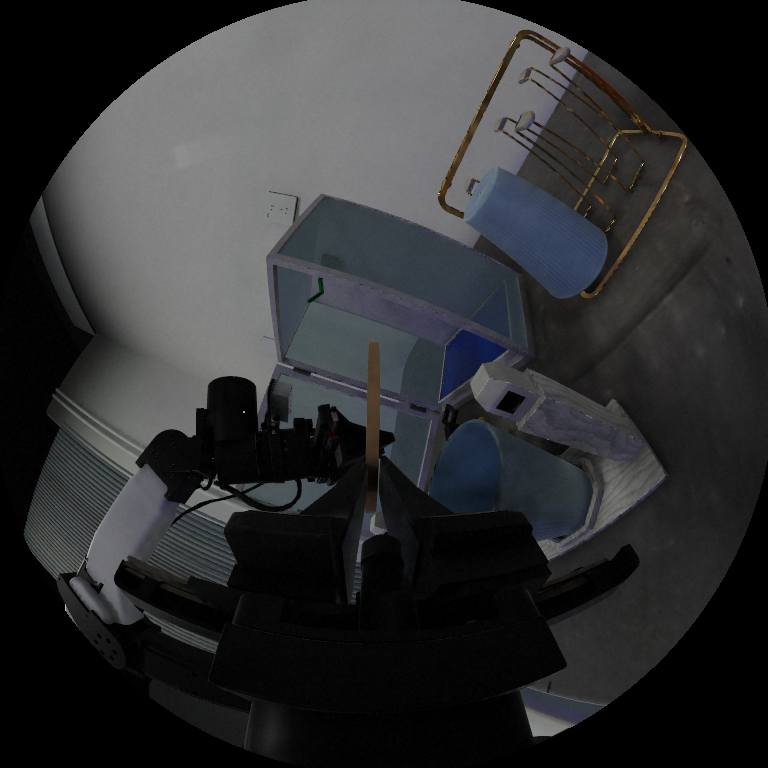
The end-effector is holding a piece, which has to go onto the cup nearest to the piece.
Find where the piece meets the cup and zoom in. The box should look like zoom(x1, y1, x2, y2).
zoom(290, 340, 600, 650)
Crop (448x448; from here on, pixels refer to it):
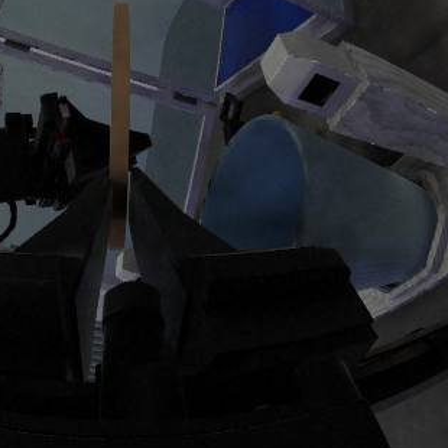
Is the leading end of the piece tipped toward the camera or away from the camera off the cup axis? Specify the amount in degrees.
Toward, 9°
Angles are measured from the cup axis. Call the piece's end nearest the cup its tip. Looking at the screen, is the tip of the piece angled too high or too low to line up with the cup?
Too high
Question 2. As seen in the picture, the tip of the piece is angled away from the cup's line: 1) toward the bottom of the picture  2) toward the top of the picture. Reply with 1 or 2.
2
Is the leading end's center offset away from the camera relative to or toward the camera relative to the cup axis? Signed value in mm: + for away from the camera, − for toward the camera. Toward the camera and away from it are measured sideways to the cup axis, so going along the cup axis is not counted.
31.6
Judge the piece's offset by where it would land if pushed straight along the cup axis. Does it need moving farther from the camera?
No.
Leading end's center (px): (123,125)
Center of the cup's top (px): (242,209)
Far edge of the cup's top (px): (204,195)
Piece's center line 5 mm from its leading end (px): (112,125)
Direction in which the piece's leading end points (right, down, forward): [1.00, 0.03, 0.06]
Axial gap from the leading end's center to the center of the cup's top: 51.6 mm
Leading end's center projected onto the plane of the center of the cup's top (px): (223,153)
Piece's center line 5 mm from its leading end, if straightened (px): (113,122)
